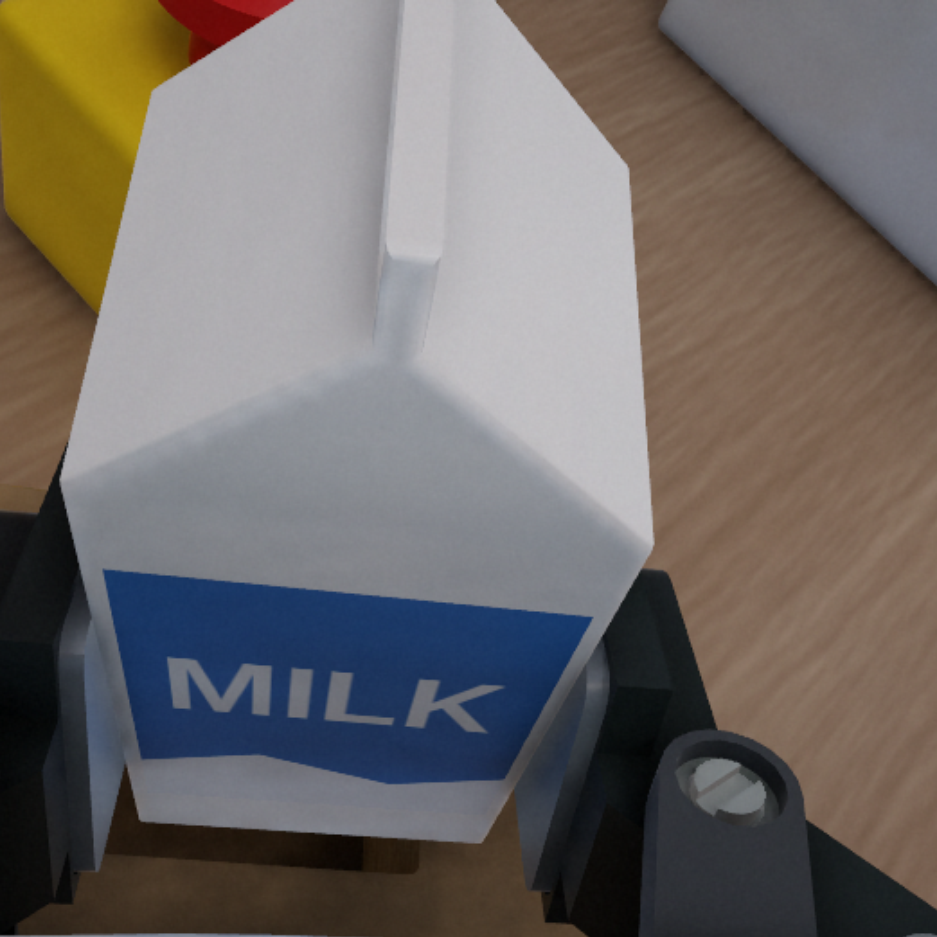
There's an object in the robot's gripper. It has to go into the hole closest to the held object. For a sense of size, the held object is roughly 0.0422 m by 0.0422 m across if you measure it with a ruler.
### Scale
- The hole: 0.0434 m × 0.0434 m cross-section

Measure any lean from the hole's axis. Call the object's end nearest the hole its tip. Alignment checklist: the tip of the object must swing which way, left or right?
left
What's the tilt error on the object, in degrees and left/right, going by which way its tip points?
7° right
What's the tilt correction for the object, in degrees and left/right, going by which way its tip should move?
7° left
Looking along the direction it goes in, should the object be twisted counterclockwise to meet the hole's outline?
Yes.
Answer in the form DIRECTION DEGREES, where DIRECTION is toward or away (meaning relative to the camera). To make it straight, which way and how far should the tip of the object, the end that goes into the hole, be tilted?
toward 3
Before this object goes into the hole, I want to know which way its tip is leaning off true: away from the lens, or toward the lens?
Away from the lens
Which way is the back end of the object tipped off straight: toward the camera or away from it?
The back end is tipped toward the camera.
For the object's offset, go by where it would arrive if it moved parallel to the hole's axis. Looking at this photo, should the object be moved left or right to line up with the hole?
It should be moved left.
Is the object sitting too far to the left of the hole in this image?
No
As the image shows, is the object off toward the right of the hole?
Yes
